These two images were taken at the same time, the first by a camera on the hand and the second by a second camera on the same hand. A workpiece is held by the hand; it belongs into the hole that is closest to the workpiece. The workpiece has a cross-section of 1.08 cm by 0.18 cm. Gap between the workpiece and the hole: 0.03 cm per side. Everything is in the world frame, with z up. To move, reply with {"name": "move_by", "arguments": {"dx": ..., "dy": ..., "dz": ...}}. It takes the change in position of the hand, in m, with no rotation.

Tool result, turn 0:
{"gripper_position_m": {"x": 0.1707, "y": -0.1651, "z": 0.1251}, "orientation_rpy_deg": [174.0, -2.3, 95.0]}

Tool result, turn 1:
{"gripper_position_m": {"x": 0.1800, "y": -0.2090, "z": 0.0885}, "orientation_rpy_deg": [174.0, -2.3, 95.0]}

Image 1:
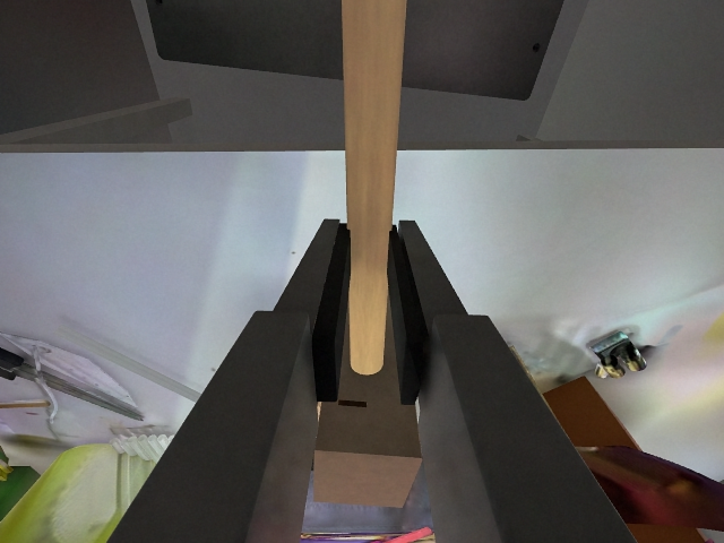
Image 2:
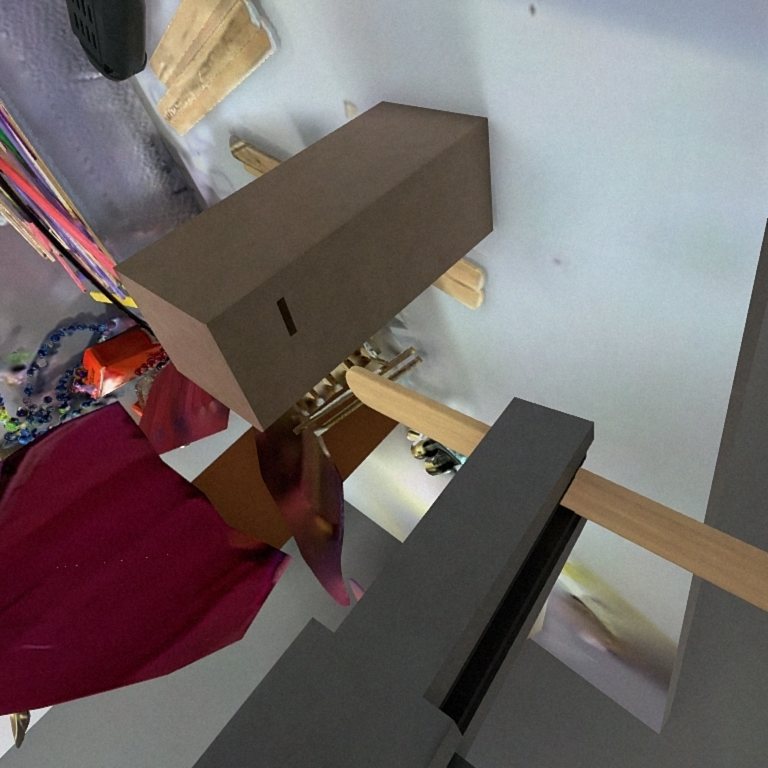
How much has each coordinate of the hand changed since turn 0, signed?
{"x": 0.0093, "y": -0.0439, "z": -0.0366}

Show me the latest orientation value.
[174.0, -2.3, 95.0]
